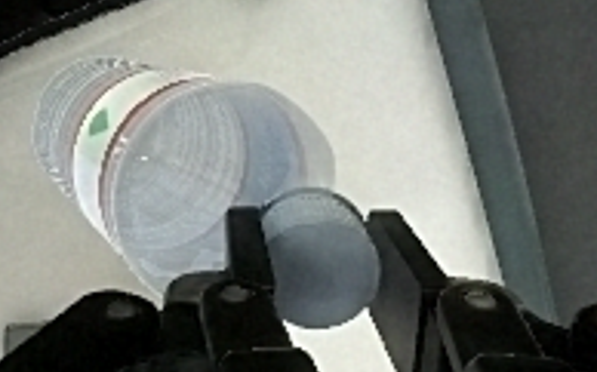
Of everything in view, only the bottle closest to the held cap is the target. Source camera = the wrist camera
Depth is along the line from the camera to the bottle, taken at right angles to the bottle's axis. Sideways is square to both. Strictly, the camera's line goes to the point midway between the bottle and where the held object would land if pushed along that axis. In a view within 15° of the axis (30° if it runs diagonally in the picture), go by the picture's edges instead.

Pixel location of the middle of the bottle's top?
(287, 232)

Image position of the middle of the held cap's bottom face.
(306, 242)

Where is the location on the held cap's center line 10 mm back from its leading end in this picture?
(313, 262)

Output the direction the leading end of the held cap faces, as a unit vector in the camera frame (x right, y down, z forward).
[0.04, -0.25, 0.97]

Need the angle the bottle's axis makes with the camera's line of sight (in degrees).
33

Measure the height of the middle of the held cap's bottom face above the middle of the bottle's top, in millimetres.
8.4

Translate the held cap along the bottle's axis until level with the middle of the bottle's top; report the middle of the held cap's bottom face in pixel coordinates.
(288, 232)

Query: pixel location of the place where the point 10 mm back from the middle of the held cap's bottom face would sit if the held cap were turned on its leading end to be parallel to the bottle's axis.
(330, 256)

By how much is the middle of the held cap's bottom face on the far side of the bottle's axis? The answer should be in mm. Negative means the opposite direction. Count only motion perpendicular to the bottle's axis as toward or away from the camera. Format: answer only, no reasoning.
0.2

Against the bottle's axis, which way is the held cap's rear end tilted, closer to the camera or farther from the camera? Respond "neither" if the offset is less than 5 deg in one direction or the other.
Closer

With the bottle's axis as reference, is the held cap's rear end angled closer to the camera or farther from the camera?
Closer

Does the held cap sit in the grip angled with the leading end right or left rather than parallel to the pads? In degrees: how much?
0 deg
